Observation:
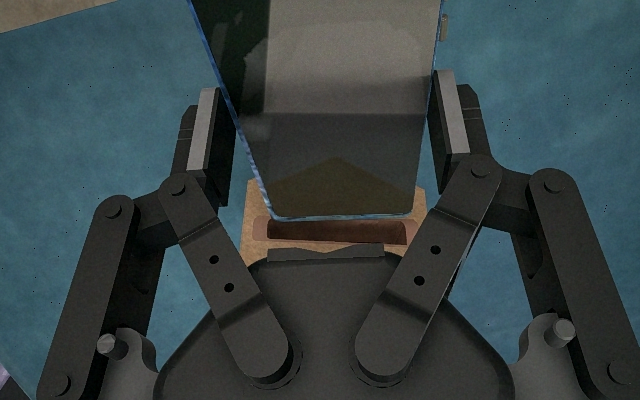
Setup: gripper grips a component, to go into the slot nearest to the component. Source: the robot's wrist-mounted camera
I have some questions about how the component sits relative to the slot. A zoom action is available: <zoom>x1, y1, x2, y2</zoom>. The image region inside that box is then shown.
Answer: <zoom>210, 0, 520, 310</zoom>
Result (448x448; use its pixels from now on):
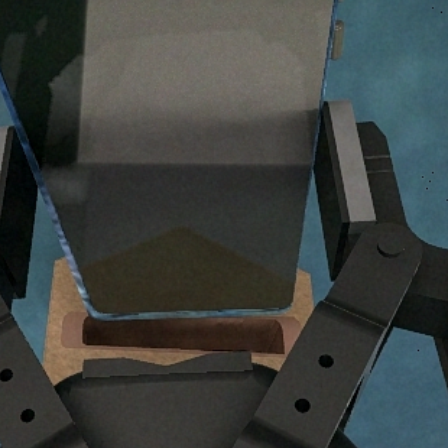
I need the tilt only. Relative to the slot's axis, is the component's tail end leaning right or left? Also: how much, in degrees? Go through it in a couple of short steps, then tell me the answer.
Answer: Leading end at [188, 308]
50 mm back along its center line: [178, 224]
If it were straight, that would be at [206, 223]
The difference has a component of 27.0 px left
At about 3.42 px/mm, that's 27.0 / 3.42 = 7.9 mm
Its tail end leans asin(7.9 / 50) = 9° that way, so its leading end points right
So: left, 9°
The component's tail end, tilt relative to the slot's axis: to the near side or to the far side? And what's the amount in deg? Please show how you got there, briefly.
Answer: Leading end at [188, 308]
50 mm back along its center line: [178, 224]
If it were straight, that would be at [206, 223]
The difference has a component of 4.6 px to the near side
At about 2.73 px/mm, that's 4.6 / 2.73 = 1.7 mm
Its tail end leans asin(1.7 / 50) = 2° that way, so its leading end points to the far side
So: near side, 2°
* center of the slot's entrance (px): [183, 332]
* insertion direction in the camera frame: [-0.07, 0.52, 0.85]
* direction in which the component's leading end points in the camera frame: [0.10, 0.52, 0.85]
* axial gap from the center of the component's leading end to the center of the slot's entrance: 18.9 mm
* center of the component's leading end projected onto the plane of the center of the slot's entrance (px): [183, 333]
